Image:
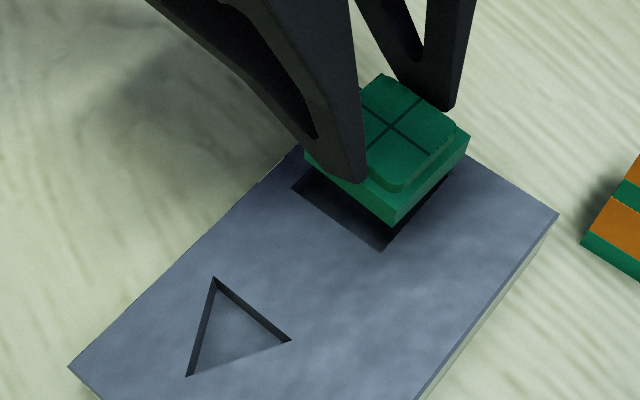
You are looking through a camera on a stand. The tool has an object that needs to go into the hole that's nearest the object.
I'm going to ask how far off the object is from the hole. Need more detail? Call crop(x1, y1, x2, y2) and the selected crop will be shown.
crop(260, 50, 580, 370)
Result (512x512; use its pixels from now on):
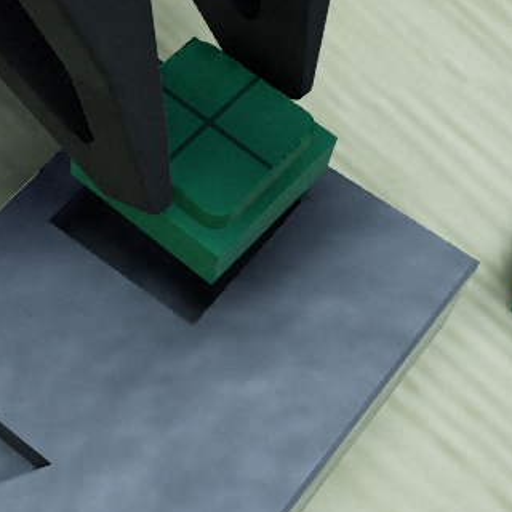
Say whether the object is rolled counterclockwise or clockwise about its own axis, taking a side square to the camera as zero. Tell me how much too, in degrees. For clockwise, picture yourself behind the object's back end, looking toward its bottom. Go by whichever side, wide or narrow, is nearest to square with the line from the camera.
clockwise, 31°
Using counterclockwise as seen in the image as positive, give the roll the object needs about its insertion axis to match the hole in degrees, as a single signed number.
3
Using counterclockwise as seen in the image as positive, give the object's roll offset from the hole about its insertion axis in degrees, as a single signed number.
-3
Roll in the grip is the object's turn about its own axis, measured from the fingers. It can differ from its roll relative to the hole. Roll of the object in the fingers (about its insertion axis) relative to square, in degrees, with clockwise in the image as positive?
-4°
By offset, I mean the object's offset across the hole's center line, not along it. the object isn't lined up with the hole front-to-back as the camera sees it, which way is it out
back, away from the camera
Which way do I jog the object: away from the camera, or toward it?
toward
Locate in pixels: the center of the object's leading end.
(199, 171)
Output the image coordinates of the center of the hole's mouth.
(175, 211)
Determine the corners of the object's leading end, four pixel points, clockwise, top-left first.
(70, 173), (188, 69), (327, 168), (211, 285)
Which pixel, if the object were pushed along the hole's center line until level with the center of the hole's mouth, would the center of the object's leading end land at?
(195, 199)
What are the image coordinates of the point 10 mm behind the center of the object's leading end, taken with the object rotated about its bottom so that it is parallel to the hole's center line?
(204, 137)
